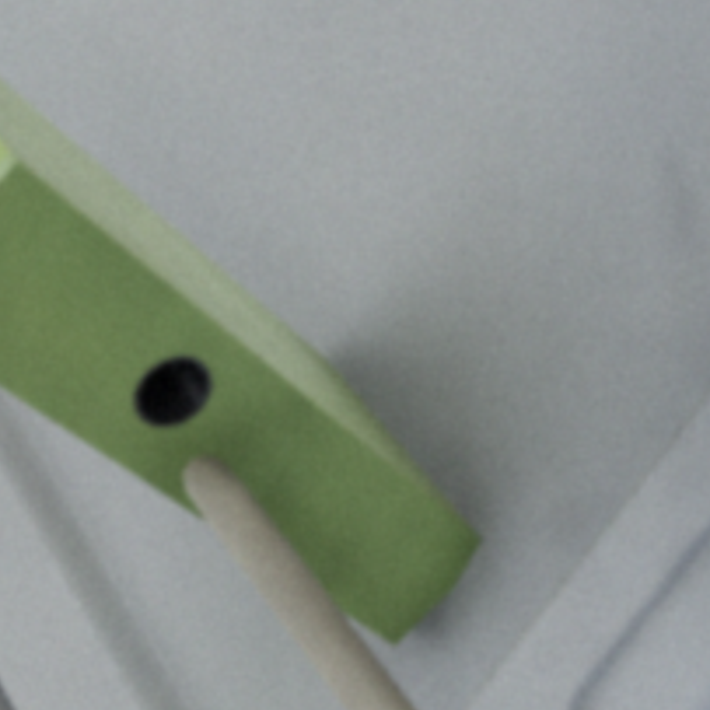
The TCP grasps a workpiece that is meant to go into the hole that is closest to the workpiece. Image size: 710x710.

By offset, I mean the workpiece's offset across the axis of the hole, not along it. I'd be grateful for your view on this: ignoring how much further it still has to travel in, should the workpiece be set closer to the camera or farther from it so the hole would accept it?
closer
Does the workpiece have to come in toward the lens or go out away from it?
in
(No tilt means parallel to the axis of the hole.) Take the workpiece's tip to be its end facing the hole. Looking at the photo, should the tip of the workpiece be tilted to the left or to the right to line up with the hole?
To the left.
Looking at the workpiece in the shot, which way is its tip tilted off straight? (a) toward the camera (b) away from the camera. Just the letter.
b
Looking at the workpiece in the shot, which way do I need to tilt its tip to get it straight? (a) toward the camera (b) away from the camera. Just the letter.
a
